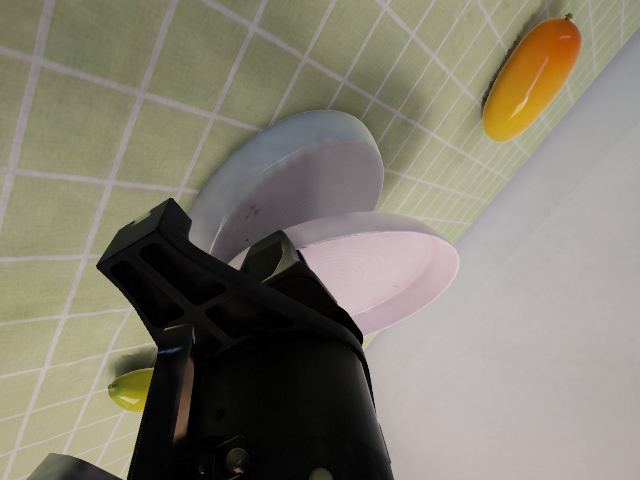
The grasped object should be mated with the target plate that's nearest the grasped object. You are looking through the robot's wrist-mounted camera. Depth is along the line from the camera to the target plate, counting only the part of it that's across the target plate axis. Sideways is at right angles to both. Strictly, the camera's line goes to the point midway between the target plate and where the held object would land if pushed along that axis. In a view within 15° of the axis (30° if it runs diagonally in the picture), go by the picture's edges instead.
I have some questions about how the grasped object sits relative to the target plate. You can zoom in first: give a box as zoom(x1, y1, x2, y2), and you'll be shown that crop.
zoom(90, 30, 450, 390)
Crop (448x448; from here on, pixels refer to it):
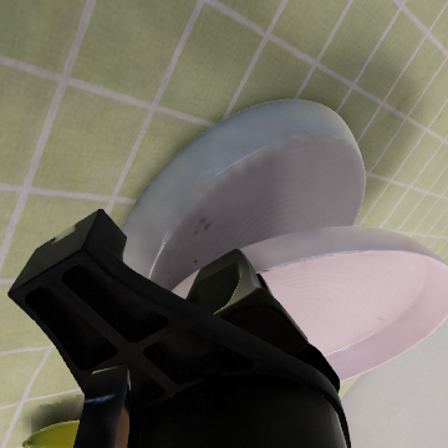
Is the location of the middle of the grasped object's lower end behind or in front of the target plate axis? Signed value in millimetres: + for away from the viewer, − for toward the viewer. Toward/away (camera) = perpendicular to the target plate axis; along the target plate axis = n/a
7.1
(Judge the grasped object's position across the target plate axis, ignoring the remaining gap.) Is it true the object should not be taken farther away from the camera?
Yes
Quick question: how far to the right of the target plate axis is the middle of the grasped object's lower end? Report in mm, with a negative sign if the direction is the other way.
-11.4
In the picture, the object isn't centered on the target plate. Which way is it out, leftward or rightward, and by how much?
Leftward, 11.4 mm
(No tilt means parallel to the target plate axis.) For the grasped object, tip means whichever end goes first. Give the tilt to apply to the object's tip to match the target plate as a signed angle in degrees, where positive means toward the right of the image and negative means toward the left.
-24°
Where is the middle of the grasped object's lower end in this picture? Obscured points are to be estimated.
(294,311)
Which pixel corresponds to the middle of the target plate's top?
(268,255)
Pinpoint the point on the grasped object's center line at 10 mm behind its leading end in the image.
(298,326)
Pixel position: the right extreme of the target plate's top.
(364,165)
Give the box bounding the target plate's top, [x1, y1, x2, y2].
[145, 136, 365, 351]
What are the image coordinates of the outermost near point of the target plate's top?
(210,189)
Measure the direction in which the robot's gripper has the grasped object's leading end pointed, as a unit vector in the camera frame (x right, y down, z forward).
[-0.24, -0.82, 0.52]
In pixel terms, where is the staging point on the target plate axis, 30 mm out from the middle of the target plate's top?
(298,287)
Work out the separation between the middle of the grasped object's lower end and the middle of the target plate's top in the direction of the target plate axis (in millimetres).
36.4
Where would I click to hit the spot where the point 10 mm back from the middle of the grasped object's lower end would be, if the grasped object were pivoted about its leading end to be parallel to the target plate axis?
(305,322)
